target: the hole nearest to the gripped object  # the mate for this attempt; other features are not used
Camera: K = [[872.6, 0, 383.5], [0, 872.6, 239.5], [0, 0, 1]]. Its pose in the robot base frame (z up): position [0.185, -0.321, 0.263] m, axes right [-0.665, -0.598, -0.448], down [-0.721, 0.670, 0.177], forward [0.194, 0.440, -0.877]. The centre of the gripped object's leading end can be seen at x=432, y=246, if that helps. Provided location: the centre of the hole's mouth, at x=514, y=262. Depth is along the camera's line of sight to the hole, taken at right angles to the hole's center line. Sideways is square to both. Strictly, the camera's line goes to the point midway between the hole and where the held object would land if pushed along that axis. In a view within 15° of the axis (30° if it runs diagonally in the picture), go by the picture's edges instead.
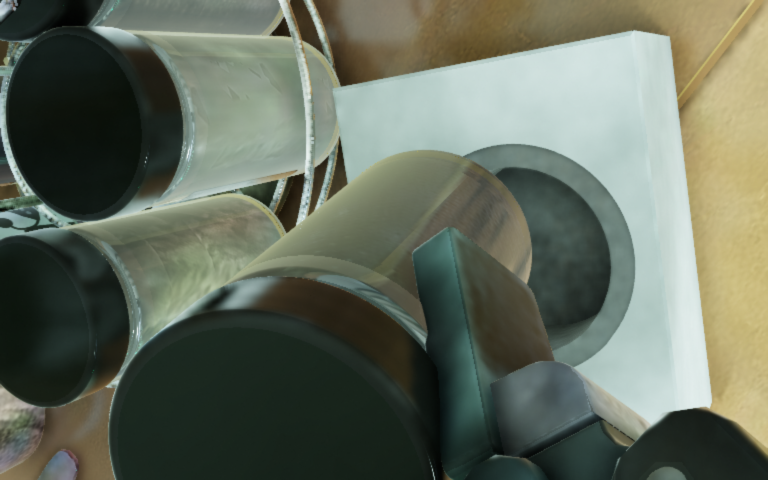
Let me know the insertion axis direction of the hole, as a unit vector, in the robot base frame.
[0.00, 0.00, -1.00]

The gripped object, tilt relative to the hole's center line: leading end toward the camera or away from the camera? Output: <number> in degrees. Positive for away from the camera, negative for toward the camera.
+5

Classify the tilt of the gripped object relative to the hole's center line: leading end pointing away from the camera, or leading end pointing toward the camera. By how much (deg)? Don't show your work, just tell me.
5 deg away

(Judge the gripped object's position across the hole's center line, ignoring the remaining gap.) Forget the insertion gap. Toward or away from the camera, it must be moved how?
Toward the camera

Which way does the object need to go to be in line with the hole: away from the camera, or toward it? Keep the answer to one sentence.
It needs to go toward the camera.

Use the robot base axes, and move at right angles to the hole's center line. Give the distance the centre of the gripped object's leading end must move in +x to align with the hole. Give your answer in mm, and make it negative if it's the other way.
-12.6

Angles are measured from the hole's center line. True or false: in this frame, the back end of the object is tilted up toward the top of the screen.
False

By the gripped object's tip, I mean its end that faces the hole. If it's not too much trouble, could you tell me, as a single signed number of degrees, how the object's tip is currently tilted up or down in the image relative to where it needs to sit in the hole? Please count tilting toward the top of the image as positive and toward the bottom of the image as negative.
+12°

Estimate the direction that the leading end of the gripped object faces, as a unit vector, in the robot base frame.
[0.22, 0.03, -0.98]

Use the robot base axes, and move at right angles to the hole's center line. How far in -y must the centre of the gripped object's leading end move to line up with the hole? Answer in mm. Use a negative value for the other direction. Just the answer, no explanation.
-1.1

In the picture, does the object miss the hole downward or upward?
It misses upward in the picture.
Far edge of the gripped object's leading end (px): x=355, y=290
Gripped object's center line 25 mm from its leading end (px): x=402, y=287
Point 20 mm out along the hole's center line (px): x=486, y=280
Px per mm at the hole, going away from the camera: 3.8
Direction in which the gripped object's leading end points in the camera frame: [0.28, -0.31, 0.91]
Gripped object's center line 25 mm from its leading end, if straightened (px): x=380, y=269
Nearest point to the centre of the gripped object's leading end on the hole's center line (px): x=468, y=292
